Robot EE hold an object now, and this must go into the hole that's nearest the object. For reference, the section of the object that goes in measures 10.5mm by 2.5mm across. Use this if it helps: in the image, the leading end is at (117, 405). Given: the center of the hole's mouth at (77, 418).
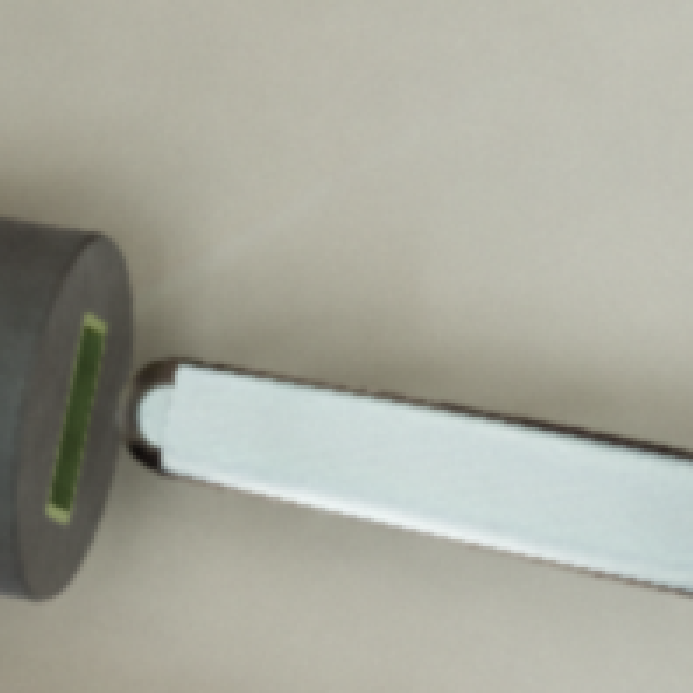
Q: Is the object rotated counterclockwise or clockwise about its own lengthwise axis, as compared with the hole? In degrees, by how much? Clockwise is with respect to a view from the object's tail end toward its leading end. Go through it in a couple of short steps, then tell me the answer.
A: Across its leading end, its midline runs from (110, 447) to (124, 364)
Matched to the hole, that would run from (108, 446) to (126, 364)
So it's rolled about 9° counterclockwise
Answer: 9° counterclockwise
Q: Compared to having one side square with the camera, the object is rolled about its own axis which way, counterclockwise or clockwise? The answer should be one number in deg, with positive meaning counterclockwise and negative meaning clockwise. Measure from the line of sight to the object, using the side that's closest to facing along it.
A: 4
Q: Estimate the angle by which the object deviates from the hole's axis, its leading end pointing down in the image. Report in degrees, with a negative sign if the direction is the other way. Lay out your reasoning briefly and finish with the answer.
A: Leading end at (117, 405)
30 mm back along its center line: (477, 474)
If it were straight, that would be at (479, 468)
The difference has a component of 6.7 px down in the image
At about 12.68 px/mm, that's 6.7 / 12.68 = 0.5 mm
Its tail end leans asin(0.5 / 30) = 1° that way, so its leading end points up in the image
Answer: -1
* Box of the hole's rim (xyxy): [48, 322, 105, 513]
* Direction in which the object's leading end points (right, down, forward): [-0.94, -0.17, 0.30]
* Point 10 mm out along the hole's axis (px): (196, 439)
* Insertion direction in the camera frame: [-0.94, -0.16, 0.29]
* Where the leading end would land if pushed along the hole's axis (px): (87, 400)
